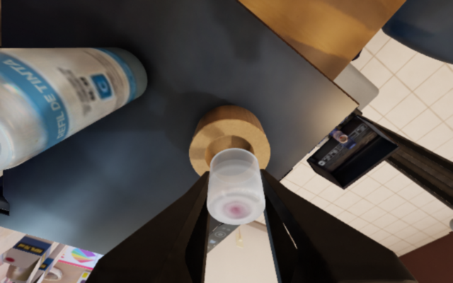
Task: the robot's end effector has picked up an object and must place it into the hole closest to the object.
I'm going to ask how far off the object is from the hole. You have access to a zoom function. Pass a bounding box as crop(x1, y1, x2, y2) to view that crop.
crop(200, 120, 320, 240)
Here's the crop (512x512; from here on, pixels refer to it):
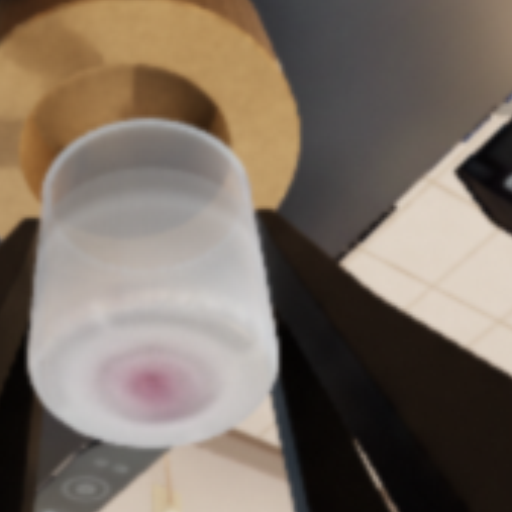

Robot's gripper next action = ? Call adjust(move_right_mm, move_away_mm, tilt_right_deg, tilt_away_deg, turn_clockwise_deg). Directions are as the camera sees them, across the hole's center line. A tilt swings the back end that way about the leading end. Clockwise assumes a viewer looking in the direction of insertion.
adjust(-3.2, -0.5, 1, -3, 0)
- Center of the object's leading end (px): (145, 202)
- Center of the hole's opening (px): (125, 157)
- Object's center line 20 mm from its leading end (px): (150, 294)
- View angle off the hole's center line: 35°

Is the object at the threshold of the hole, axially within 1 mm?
No
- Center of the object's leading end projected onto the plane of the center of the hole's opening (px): (143, 158)
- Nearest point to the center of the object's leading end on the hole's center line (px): (126, 200)
